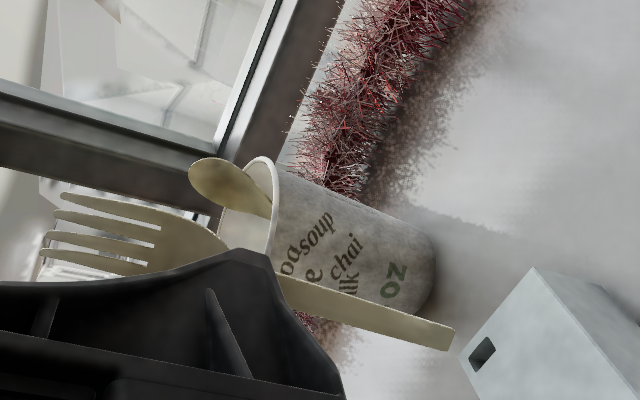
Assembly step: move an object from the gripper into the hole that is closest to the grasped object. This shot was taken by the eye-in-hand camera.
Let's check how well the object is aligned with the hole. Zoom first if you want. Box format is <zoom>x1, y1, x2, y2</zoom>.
<zoom>390, 260, 530, 400</zoom>
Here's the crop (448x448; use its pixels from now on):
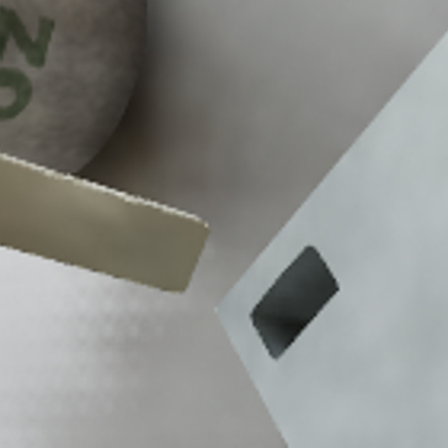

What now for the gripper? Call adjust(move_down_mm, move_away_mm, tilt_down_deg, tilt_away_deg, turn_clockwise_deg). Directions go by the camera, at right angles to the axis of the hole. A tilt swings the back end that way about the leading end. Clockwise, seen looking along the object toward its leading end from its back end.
adjust(3.4, -0.9, 5, -3, 25)

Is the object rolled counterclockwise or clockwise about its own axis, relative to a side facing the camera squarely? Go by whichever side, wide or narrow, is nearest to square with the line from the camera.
Clockwise

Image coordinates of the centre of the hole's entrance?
(292, 301)

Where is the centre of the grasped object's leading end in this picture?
(191, 256)

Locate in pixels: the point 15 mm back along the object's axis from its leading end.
(93, 227)

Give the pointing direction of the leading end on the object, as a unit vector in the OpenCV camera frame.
[0.87, 0.33, 0.36]

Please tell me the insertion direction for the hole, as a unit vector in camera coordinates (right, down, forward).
[0.87, 0.25, 0.43]

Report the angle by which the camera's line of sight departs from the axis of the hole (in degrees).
45

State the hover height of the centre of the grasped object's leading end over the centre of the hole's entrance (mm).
17

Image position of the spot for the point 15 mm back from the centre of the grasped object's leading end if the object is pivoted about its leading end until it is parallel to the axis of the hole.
(95, 239)

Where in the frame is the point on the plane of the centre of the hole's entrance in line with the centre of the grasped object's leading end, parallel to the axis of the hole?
(290, 273)
